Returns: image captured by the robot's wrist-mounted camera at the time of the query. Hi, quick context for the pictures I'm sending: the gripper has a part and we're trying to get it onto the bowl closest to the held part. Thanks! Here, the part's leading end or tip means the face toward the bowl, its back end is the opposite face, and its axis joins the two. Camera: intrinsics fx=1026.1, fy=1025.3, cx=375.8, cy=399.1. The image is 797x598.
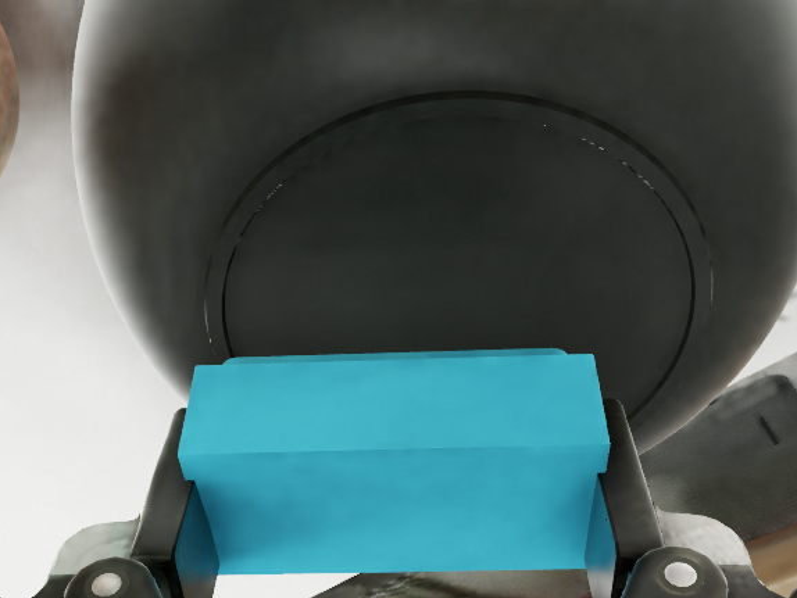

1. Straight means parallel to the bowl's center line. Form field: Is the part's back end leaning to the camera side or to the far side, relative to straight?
The back end leans 2° to the far side.
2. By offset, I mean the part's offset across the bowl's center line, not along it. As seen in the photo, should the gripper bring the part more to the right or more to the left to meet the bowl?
It should bring it more to the right.
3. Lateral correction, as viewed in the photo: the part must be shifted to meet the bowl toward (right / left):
Right
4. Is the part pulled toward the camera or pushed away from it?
pulled
